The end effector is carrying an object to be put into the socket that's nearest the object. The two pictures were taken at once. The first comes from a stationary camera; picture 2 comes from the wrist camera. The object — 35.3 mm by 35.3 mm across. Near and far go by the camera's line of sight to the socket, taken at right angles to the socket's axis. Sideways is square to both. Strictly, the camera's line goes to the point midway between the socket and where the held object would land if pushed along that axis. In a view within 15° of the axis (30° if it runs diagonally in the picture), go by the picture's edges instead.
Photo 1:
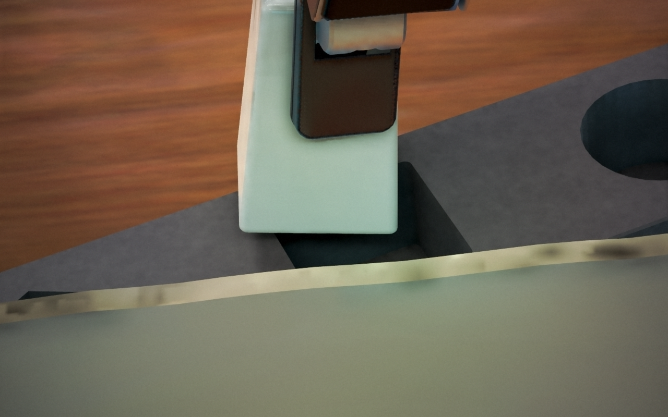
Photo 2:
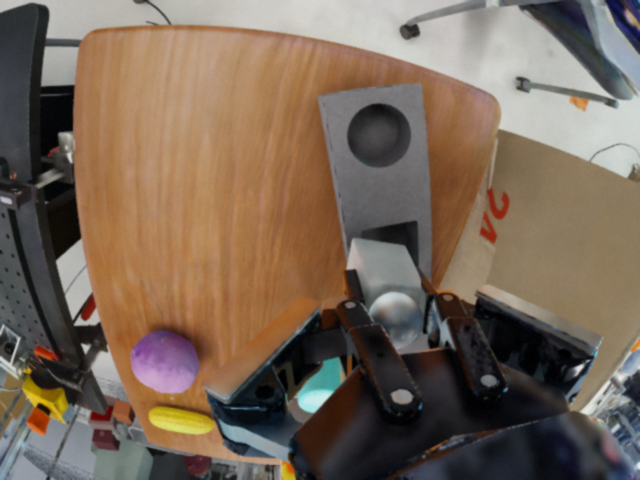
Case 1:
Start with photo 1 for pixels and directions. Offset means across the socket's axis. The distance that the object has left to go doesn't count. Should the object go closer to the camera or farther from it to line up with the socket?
Closer

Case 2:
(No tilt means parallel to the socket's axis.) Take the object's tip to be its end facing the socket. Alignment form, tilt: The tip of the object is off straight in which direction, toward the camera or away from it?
The tip is off straight by 5° toward the camera.

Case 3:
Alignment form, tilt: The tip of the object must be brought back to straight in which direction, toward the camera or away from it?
The tip must be brought back 5° away from the camera.

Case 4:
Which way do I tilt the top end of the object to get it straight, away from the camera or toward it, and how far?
Toward the camera, 5 degrees

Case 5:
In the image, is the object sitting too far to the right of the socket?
No

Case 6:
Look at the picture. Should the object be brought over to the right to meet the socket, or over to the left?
right

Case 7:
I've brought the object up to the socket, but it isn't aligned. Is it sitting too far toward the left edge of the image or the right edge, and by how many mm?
The left edge, 10.1 mm

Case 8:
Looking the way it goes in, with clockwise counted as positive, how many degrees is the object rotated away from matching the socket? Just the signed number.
+19

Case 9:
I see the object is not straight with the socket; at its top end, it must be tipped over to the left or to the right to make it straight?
It must be tipped to the left.
